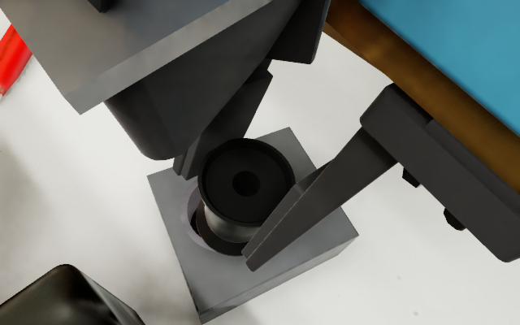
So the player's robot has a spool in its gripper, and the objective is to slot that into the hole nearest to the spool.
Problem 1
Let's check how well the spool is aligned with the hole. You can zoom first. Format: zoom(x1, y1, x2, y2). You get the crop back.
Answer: zoom(180, 140, 350, 310)
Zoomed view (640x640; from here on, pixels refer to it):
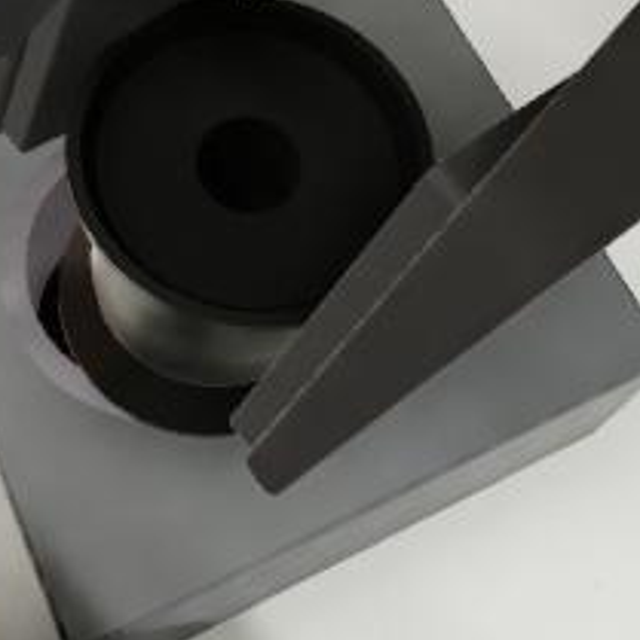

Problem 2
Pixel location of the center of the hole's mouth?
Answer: (170, 256)

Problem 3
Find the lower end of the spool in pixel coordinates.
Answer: (207, 291)

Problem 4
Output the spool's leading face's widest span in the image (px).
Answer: 293

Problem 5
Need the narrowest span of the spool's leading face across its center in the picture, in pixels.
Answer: 275

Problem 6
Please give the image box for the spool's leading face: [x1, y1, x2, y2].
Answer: [59, 160, 350, 437]

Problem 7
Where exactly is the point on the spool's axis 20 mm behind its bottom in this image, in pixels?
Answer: (232, 215)

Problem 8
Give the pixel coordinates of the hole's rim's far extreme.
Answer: (183, 133)

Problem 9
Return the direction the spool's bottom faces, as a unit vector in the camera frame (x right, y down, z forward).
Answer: [-0.18, 0.49, 0.85]

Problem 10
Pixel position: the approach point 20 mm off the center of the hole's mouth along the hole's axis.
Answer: (175, 175)

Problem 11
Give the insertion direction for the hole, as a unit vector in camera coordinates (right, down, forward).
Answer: [-0.11, 0.52, 0.85]

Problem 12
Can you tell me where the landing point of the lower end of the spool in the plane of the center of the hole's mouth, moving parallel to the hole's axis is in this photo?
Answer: (205, 307)

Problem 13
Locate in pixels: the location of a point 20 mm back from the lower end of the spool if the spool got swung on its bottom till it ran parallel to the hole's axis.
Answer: (218, 209)

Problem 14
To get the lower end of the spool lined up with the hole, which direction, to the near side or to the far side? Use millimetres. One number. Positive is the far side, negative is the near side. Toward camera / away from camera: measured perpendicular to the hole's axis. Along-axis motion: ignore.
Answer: +6

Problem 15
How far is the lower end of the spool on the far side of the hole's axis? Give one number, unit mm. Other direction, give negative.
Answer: -6

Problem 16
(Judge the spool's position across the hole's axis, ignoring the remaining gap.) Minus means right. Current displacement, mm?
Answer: -4 mm

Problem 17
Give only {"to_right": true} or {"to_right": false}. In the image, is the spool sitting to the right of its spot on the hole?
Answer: {"to_right": true}

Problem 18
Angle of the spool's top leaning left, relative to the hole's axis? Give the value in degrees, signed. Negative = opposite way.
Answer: -4

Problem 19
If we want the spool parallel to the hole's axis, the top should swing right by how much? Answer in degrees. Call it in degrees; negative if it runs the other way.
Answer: -4

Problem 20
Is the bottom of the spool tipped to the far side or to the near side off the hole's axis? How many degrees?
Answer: 1° to the far side
